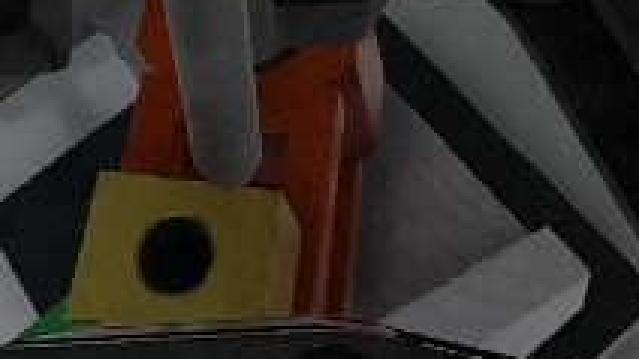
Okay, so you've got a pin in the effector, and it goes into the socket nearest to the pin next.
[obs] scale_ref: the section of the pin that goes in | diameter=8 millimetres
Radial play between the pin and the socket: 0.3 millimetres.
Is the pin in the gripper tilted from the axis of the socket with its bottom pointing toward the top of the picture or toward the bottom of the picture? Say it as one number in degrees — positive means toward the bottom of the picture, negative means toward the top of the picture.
+11

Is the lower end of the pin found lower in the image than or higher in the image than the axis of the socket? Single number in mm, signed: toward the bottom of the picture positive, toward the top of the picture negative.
-7.1

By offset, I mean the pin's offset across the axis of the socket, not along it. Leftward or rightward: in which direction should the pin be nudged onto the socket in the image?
Leftward

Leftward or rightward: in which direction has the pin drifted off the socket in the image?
Rightward

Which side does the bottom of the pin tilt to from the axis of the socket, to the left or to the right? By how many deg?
left, 7°

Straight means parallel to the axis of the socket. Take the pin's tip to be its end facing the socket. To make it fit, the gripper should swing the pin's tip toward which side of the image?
Right

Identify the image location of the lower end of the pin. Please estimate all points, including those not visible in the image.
(230,171)

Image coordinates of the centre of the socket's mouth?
(174,254)

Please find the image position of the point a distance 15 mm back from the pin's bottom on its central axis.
(219,97)

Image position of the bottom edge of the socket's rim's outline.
(174,293)

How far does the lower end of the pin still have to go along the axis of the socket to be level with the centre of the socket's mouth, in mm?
6.6 mm

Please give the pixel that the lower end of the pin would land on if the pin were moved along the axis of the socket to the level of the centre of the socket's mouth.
(240,190)

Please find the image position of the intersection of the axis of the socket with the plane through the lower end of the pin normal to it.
(161,237)
